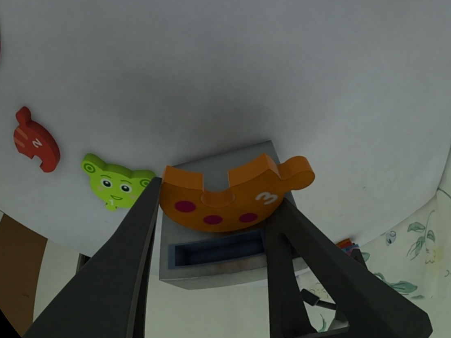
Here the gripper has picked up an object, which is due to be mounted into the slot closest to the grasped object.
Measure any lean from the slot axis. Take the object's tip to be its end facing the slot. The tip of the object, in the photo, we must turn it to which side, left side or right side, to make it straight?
left
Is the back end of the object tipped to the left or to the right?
left
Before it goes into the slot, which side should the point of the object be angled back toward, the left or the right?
It should be angled back toward the left.
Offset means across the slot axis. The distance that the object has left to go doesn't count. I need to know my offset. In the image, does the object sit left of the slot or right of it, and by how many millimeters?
Right of it, 10.9 mm
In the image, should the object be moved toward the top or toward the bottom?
Bottom
